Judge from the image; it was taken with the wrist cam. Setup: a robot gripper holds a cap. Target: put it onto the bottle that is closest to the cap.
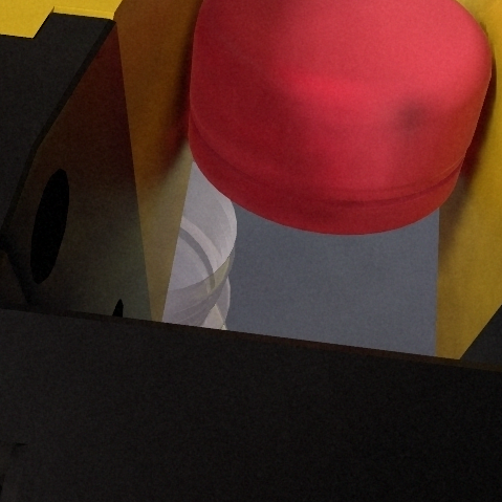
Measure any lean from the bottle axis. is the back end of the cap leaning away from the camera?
yes
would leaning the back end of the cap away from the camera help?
no
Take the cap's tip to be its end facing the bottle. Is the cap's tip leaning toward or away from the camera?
It's leaning toward the camera.
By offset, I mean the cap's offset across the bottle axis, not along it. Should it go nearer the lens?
No
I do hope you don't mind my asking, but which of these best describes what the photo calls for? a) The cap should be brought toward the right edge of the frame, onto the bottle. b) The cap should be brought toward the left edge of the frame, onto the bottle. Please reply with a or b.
b
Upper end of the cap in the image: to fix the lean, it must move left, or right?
right
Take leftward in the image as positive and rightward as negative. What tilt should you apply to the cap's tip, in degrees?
11°
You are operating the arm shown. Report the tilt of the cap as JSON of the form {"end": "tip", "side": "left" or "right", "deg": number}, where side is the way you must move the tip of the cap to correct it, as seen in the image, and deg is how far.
{"end": "tip", "side": "left", "deg": 11}
